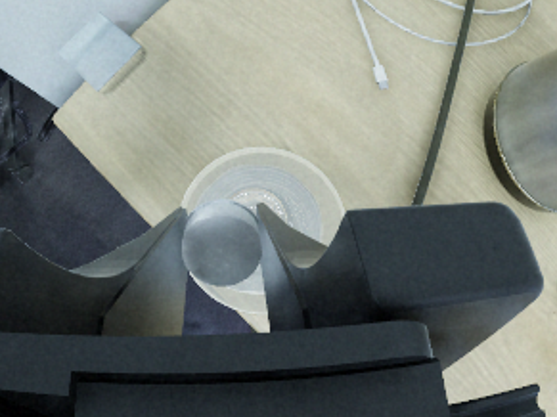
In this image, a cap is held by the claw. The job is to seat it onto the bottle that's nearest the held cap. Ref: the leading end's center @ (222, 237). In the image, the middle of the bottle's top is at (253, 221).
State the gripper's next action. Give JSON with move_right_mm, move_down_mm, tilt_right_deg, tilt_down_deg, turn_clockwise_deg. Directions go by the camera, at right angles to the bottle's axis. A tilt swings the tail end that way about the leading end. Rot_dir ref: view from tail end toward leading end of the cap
{"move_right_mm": 10.4, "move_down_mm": -6.2, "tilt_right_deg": -5, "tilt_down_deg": -25, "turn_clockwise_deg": 0}
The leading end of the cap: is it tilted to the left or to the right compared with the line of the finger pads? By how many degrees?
0°
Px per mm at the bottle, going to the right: 2.7
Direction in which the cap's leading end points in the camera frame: [0.02, -0.35, 0.94]
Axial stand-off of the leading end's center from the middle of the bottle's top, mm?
Hard to tell when looking along the axis: roughly 1 to 18 mm. A side view would settle it.
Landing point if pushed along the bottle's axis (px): (225, 238)
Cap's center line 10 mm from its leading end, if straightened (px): (218, 236)
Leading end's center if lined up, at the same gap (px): (252, 219)
